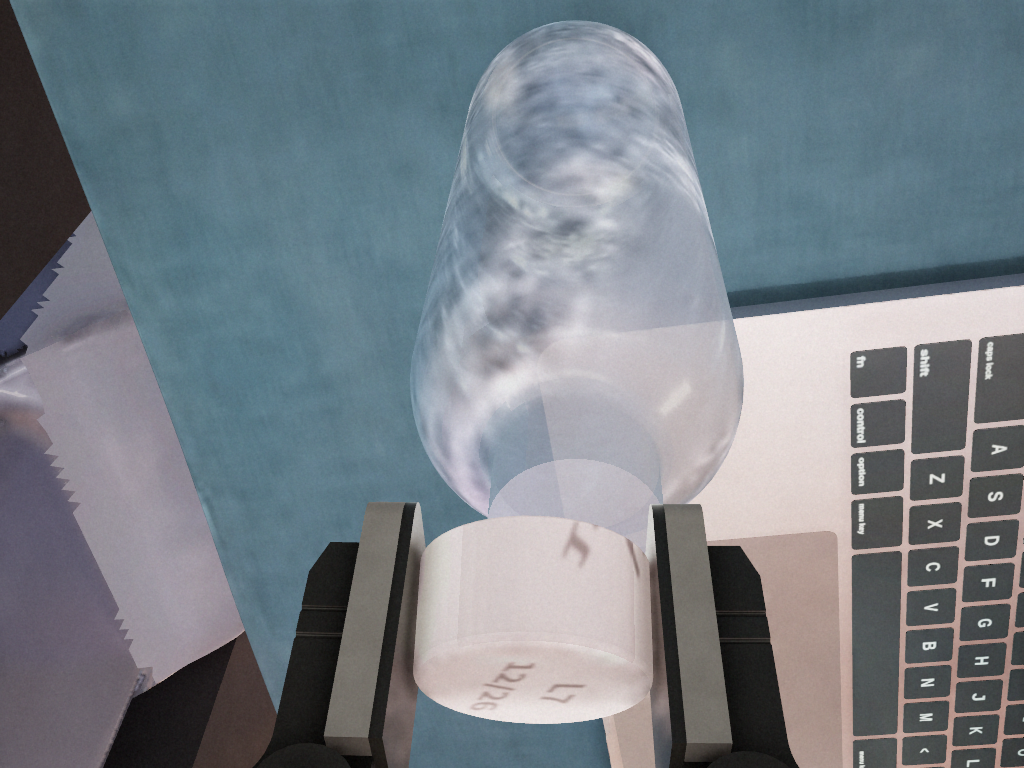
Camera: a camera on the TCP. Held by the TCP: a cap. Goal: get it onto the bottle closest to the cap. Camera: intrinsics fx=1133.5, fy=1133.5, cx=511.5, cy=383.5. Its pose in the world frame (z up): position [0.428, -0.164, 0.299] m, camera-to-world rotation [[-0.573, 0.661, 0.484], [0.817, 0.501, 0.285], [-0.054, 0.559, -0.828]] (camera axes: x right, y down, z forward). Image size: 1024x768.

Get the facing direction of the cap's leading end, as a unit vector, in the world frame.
[-0.29, -0.22, -0.93]

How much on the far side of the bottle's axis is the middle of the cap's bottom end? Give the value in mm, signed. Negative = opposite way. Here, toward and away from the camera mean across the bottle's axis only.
0.4

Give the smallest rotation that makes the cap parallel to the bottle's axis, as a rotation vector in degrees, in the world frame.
[13, -17, 0]

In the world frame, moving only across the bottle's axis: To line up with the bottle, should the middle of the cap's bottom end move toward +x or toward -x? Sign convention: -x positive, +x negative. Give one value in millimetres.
3.6

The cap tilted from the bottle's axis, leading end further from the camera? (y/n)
No

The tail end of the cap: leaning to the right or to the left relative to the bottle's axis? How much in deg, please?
1 degree right

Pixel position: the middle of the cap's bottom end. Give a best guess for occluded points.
[535, 568]

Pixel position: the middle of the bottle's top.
[575, 529]

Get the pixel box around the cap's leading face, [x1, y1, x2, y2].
[420, 514, 650, 614]

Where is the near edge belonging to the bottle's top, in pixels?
[578, 457]

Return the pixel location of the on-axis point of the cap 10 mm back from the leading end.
[533, 636]

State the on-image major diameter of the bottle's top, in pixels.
177

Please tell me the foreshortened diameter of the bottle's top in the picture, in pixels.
133

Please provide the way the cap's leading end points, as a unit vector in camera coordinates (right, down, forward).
[0.04, -0.82, 0.57]

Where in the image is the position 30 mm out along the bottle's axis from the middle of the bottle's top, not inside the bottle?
[573, 690]

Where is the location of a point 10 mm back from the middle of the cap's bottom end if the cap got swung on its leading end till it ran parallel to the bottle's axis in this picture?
[532, 620]

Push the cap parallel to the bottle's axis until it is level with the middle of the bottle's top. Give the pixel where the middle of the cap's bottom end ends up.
[537, 530]

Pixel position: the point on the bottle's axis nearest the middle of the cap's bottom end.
[575, 567]
